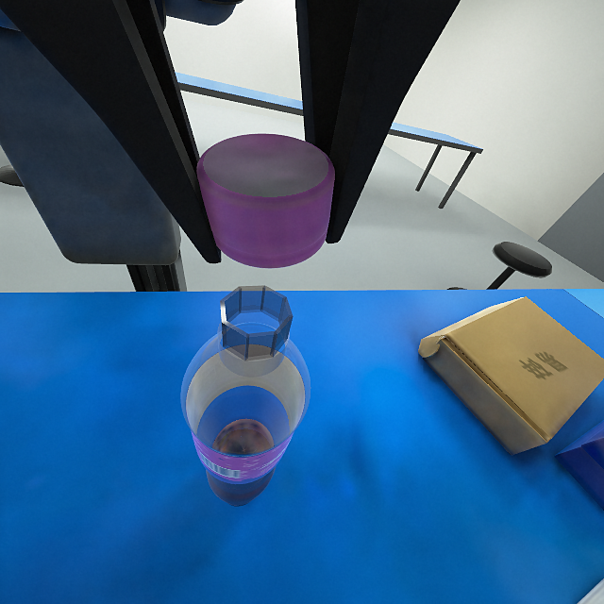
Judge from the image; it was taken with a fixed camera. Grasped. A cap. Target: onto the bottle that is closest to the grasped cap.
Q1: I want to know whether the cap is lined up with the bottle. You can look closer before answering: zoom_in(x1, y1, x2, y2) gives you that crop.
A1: zoom_in(100, 80, 400, 380)
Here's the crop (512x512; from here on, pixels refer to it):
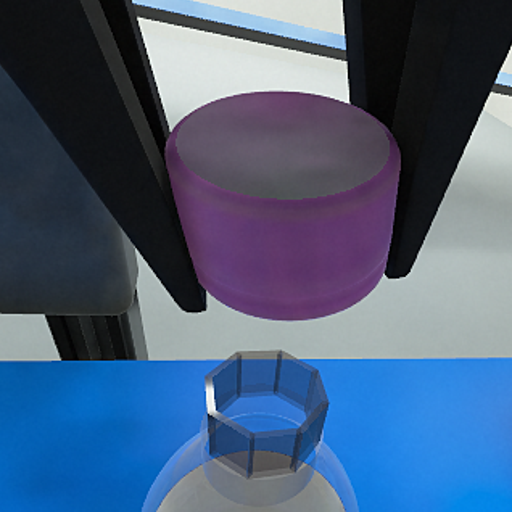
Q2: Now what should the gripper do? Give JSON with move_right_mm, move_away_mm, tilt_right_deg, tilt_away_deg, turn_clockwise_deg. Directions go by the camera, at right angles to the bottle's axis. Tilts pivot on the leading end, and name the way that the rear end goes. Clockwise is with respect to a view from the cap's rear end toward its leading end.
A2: {"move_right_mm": -1.5, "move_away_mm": -3.3, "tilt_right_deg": 8, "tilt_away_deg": 11, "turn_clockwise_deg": 0}
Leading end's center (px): (290, 250)
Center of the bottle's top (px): (267, 389)
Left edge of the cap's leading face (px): (192, 245)
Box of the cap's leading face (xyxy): [191, 195, 385, 322]
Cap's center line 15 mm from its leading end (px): (286, 154)
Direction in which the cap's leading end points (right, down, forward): [-0.07, 0.57, 0.82]
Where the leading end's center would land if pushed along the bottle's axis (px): (276, 378)
